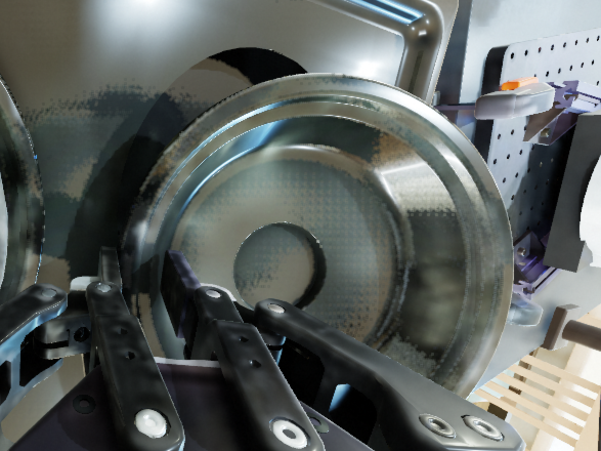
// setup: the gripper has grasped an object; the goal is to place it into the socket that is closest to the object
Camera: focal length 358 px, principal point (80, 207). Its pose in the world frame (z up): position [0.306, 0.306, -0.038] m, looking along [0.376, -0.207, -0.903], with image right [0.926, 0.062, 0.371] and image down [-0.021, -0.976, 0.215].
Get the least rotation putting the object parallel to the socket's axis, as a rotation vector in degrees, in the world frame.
[7, 21, 0]
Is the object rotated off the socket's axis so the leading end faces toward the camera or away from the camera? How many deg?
21.7° away
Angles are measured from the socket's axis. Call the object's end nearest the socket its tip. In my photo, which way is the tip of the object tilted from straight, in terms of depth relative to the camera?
Away from the camera
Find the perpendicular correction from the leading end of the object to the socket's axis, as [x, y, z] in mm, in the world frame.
[0.2, 32.2, 0.0]
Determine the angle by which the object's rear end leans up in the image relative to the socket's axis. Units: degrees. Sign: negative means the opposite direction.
0.5
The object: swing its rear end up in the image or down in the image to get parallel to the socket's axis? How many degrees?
0.5° down
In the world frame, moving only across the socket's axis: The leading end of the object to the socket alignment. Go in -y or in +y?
+y
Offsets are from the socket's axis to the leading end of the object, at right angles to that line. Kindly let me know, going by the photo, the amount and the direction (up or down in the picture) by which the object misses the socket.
Down, 31 mm
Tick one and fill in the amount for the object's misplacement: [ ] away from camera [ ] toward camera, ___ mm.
Away from camera, 9 mm
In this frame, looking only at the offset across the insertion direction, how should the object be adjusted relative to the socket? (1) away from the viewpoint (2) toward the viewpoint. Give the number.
2
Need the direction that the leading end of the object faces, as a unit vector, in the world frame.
[0.35, -0.11, -0.93]
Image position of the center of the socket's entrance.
(240, 198)
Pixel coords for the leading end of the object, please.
(274, 267)
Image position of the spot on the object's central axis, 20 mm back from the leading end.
(297, 278)
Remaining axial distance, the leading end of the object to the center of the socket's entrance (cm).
3.0 cm
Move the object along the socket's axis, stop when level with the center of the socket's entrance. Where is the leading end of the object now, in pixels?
(232, 249)
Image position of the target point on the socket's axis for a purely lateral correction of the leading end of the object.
(285, 210)
